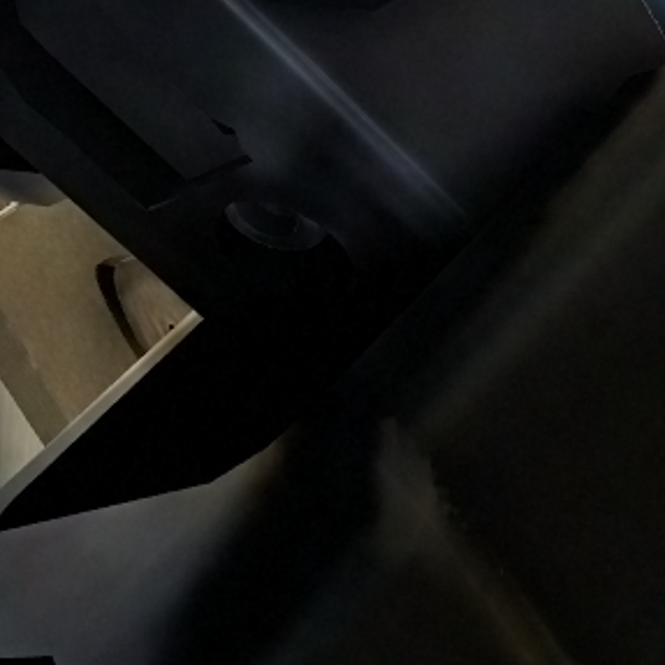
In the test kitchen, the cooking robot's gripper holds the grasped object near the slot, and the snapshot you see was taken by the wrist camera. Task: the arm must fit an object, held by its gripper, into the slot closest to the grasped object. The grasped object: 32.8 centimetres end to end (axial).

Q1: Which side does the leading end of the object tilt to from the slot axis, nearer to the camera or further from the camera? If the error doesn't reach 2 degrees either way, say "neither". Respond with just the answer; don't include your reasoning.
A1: further

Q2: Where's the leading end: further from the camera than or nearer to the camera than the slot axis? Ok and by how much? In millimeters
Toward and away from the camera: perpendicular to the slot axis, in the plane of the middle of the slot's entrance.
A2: 1.5 mm nearer

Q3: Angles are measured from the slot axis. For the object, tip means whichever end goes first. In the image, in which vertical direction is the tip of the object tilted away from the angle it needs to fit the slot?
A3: Up
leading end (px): (162, 325)
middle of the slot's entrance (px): (164, 330)
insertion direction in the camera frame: [-0.50, 0.18, 0.85]
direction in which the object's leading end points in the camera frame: [-0.31, 0.08, 0.95]
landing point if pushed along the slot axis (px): (155, 327)
